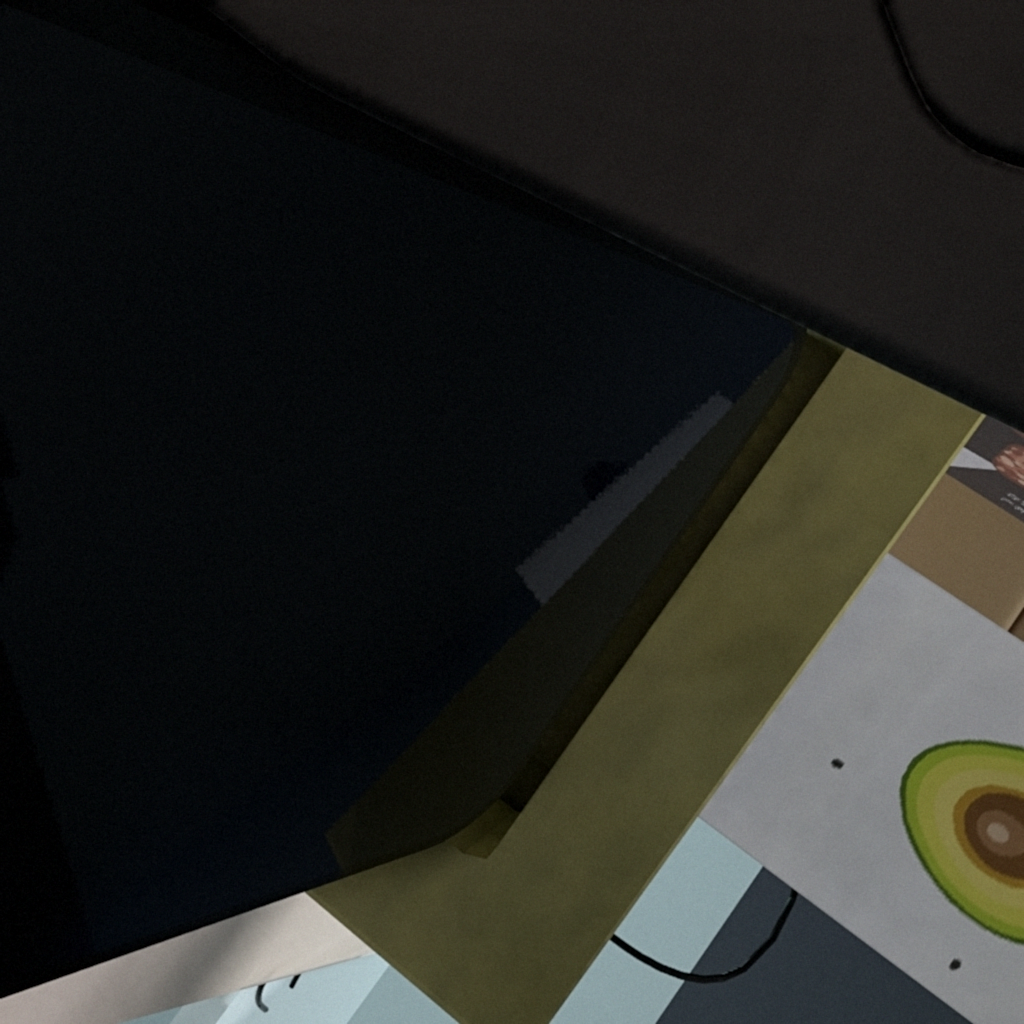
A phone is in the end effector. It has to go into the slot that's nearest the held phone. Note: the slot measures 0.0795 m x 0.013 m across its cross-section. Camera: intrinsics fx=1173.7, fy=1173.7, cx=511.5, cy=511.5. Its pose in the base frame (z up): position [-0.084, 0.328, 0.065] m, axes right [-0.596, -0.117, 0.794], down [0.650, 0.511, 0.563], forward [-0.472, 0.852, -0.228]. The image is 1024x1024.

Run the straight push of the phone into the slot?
Not yet. Tilt the phone's back end 21 deg right and 2 deg up in the image, pivoting on its leading end. Roll it 3 deg counterclockwise, as seen from its back end. Then push it straight in.

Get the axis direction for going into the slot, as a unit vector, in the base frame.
[-0.56, 0.83, 0.00]

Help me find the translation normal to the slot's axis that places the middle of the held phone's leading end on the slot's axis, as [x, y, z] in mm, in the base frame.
[-0.1, -0.1, -1.8]

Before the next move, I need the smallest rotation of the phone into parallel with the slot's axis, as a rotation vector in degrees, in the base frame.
[-13, -9, -14]
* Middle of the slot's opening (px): [624, 569]
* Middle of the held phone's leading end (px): [625, 578]
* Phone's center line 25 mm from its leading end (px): [496, 586]
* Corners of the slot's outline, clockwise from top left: [771, 261], [867, 319], [481, 868], [398, 802]
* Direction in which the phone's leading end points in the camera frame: [0.56, 0.02, 0.83]

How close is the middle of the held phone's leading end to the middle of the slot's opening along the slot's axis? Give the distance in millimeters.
Unclear from nearly end-on: roughly 2 to 17 mm. A side view would settle it.
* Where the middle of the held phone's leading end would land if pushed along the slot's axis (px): [636, 578]
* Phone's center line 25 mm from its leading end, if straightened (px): [586, 576]
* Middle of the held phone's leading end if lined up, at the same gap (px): [612, 568]
